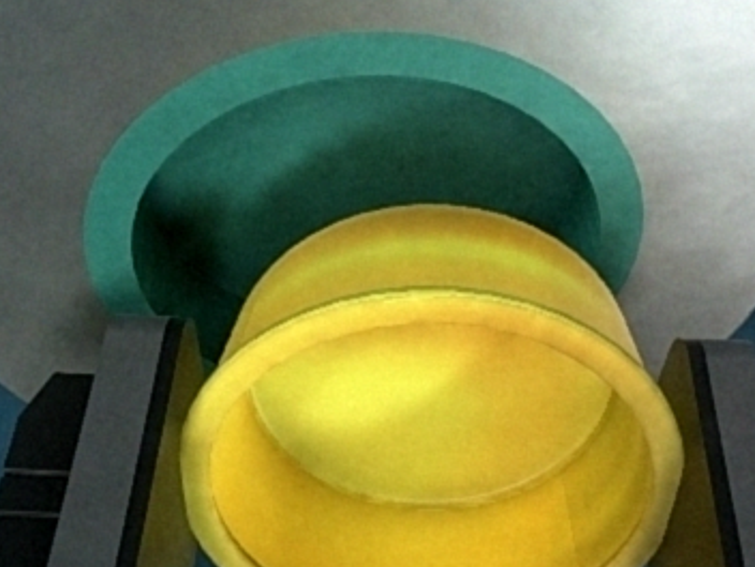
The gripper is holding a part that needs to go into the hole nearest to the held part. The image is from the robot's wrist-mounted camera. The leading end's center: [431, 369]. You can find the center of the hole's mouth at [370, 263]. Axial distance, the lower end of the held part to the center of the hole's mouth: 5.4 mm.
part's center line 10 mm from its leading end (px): [431, 434]
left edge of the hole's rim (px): [139, 286]
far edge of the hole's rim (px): [388, 394]
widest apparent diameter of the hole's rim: 470 px
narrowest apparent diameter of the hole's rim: 318 px
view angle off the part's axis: 40°
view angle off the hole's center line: 49°
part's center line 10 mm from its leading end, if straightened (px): [440, 449]
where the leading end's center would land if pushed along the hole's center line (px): [426, 329]
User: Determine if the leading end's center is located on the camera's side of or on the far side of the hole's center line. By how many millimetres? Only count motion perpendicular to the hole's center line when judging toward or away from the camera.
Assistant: 11 mm to the far side
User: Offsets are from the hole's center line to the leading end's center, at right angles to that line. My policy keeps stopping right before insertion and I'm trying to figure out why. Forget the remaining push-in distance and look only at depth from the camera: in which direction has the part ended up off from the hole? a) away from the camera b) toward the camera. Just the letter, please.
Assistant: a
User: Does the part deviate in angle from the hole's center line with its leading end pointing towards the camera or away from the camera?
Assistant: away
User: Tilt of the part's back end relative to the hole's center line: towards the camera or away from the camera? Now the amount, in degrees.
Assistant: 14° towards
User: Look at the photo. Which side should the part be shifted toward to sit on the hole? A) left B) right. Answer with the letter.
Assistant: A
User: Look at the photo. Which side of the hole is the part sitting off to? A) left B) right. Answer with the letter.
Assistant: B
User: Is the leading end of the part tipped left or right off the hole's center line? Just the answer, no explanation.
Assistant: right
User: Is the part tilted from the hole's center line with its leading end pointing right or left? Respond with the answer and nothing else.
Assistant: right
